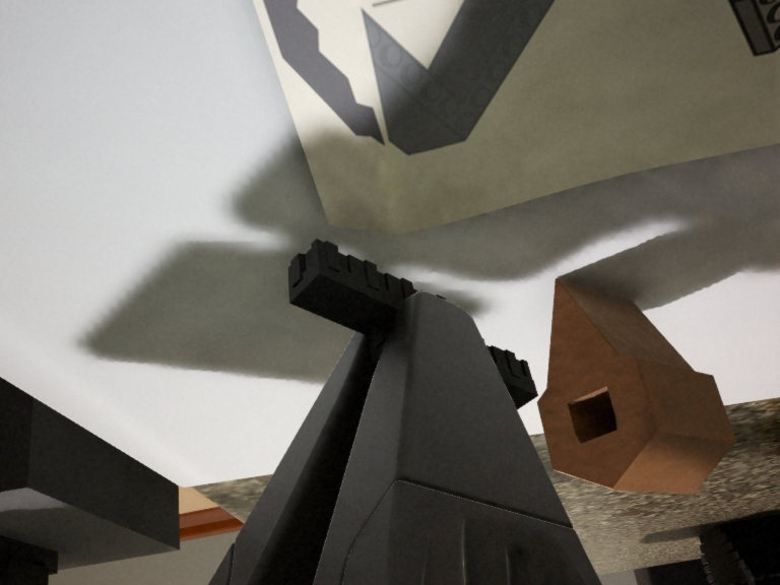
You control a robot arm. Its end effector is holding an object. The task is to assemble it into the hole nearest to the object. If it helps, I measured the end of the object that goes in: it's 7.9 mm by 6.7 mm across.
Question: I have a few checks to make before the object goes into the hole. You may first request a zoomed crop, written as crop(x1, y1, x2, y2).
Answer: crop(470, 280, 690, 500)
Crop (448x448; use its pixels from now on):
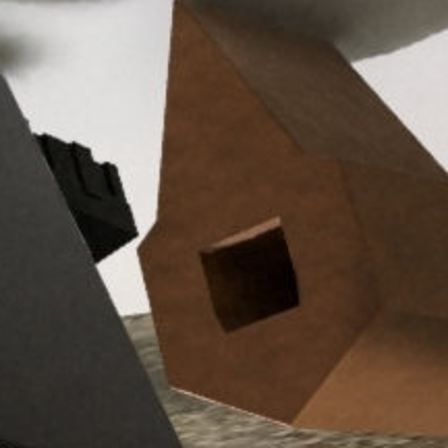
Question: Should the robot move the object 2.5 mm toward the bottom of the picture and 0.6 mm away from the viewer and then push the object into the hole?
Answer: No. Swing the object's back end 11° toward the bottom of the picture and 4° toward the viewer, pivoting on its leading end. Twist it 11° clockwise, as seen from its back end. Then make that move, and push it straight in.
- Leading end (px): (99, 224)
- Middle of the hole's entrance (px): (249, 276)
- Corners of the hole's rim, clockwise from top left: (198, 251), (279, 216), (304, 304), (220, 335)
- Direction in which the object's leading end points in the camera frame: [0.77, 0.36, 0.53]
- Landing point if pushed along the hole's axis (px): (258, 249)
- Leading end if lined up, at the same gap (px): (89, 254)
